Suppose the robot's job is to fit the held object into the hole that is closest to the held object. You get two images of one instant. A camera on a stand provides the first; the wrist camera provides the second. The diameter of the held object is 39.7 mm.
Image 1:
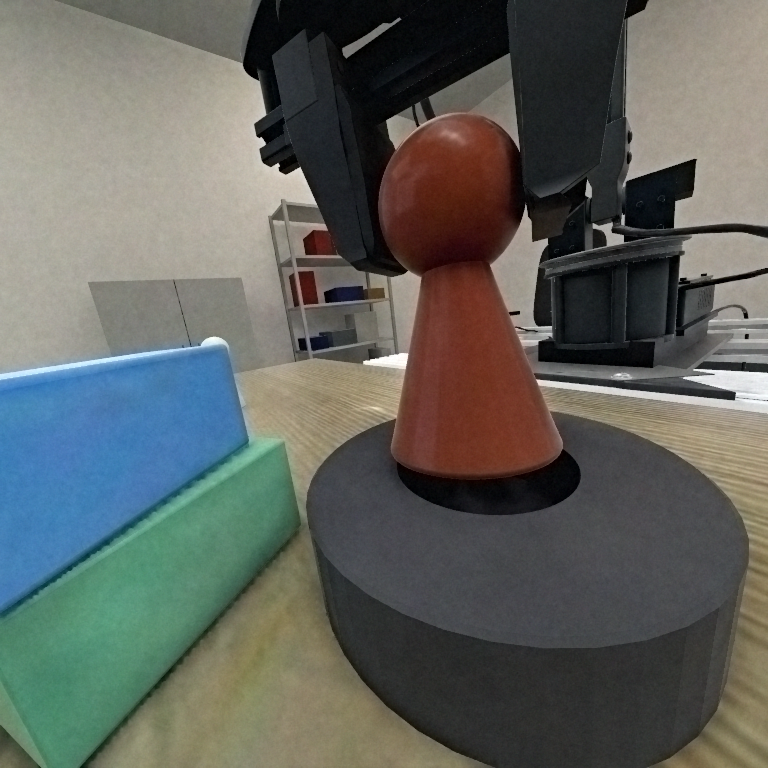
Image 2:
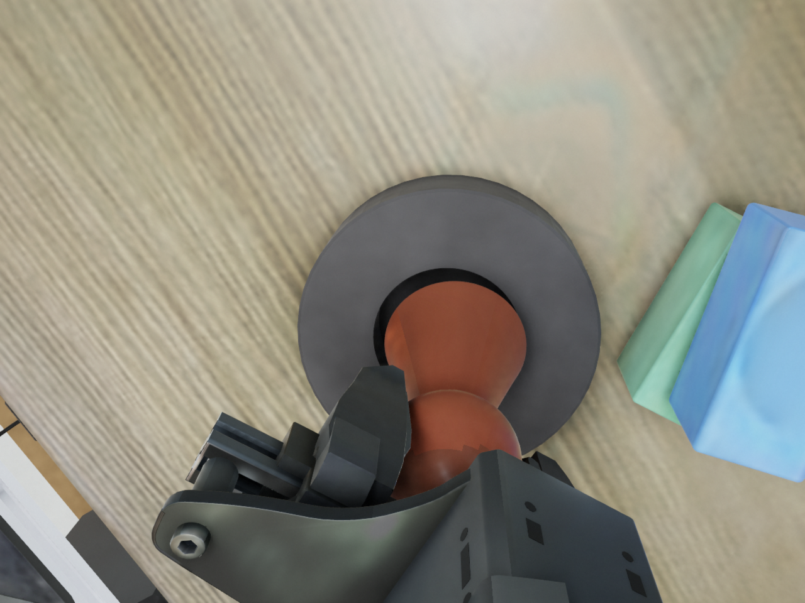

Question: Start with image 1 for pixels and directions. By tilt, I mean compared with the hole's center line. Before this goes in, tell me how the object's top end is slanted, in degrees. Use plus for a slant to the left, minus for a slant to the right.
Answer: +2°

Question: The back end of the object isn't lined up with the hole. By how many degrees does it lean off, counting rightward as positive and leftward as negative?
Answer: -2°

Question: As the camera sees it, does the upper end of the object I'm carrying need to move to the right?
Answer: Yes

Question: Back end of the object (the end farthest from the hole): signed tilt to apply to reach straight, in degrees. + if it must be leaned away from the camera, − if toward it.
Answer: -6°

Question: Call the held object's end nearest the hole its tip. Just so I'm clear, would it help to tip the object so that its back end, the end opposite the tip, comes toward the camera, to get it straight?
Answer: Yes

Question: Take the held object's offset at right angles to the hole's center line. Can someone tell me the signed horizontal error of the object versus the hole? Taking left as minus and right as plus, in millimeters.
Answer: -2.2 mm

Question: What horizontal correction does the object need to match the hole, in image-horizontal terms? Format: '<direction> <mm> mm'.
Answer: right 2.2 mm

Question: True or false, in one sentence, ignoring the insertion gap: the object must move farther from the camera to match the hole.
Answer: True, it must move farther from the camera.

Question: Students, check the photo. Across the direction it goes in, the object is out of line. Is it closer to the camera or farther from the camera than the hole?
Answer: Closer

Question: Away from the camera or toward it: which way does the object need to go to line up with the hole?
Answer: away
